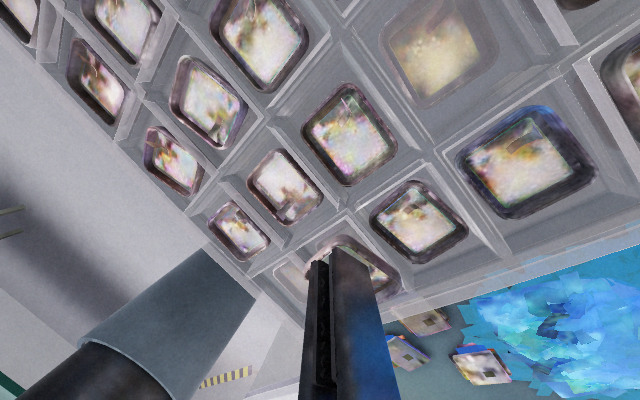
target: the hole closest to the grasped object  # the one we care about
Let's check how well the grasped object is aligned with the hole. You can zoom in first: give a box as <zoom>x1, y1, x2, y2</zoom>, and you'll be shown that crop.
<zoom>220, 130, 490, 400</zoom>
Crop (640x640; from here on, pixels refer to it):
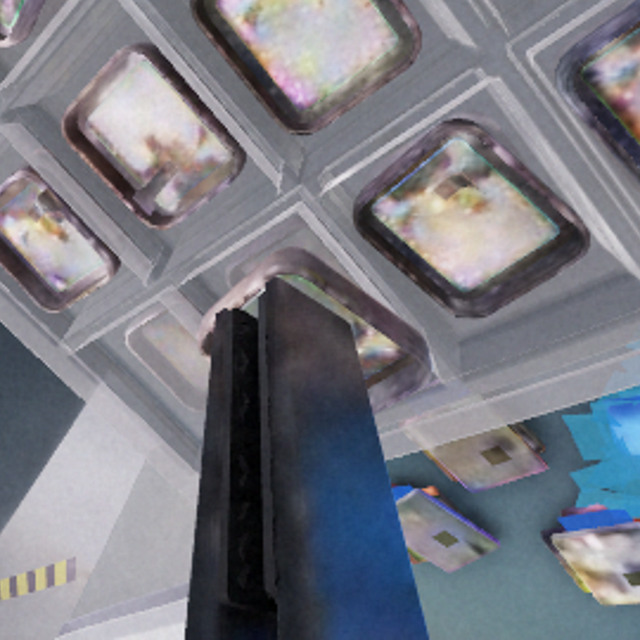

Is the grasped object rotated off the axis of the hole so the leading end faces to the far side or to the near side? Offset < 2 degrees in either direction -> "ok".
near side

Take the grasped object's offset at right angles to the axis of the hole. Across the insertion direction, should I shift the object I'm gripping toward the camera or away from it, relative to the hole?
I should shift it away from the camera.

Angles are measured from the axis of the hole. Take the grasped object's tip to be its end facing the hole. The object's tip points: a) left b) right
a

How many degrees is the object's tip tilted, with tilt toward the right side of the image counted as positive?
-4.6°

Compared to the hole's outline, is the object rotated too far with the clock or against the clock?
against

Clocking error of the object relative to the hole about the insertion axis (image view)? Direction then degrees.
CCW 10.6 deg

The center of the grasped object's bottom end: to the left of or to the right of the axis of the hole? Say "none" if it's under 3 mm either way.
none

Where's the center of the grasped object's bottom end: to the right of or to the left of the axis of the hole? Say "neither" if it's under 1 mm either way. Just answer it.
right

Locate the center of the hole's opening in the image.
[301, 336]

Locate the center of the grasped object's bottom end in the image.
[311, 330]

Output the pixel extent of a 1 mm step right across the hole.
3.5

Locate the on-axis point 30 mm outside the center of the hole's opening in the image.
[282, 426]

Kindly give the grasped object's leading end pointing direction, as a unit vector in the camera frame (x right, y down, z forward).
[0.19, -0.48, 0.86]

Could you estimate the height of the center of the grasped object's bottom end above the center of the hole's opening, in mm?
14.0 mm

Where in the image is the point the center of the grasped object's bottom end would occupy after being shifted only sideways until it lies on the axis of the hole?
[293, 374]

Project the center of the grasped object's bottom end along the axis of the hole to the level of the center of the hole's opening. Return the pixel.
[317, 295]
